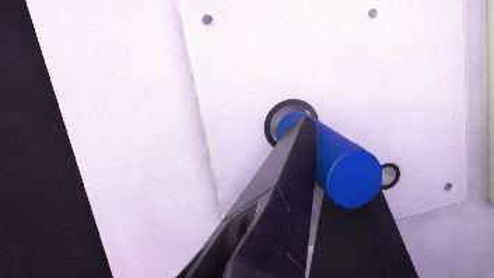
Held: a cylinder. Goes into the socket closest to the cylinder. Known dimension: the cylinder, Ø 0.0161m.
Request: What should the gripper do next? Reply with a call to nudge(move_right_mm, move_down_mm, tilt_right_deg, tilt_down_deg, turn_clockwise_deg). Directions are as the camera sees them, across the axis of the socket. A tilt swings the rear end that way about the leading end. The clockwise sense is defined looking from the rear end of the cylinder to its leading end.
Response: nudge(-0.2, -0.2, -4, 5, 0)

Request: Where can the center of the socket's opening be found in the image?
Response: (291, 126)

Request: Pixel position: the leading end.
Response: (296, 131)

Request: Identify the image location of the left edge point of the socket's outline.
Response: (269, 127)

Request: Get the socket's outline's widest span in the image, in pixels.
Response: 44 px

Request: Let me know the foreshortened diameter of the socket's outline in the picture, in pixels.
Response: 40 px

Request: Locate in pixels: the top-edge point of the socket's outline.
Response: (291, 104)

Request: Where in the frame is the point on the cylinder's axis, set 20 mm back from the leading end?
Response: (315, 147)

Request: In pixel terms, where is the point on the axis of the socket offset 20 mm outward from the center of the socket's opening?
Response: (305, 145)

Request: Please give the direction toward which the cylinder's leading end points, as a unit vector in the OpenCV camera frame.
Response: [-0.30, -0.16, 0.94]

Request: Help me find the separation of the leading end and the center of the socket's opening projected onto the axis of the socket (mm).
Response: 6 mm

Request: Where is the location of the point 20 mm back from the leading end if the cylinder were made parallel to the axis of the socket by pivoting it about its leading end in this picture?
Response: (311, 152)

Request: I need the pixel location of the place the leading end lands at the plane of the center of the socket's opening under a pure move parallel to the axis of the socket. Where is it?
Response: (292, 126)
